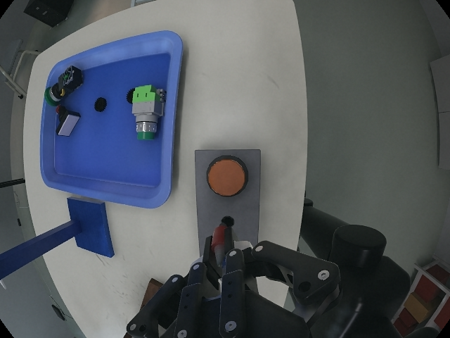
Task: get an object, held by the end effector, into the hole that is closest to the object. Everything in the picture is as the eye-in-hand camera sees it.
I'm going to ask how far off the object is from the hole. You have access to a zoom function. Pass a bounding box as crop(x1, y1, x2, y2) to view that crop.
crop(170, 170, 270, 270)
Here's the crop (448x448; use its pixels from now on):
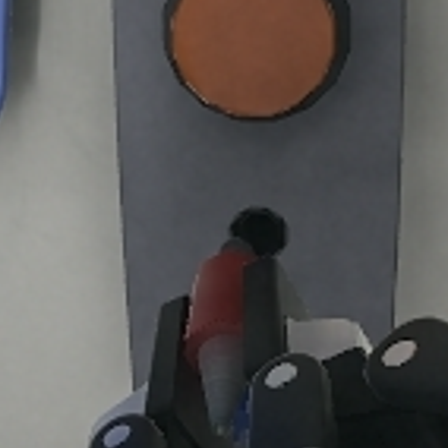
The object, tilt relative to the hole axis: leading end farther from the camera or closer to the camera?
closer
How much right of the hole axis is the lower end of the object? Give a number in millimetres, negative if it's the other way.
-5
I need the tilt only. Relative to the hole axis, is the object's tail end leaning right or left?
right
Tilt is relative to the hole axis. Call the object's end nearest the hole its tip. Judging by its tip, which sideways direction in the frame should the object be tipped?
Right
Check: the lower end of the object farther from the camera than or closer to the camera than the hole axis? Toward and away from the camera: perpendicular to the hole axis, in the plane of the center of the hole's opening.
closer
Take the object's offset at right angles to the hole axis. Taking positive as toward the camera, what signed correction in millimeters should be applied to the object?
-2 mm
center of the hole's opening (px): [258, 234]
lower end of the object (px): [236, 246]
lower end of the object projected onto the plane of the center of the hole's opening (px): [242, 222]
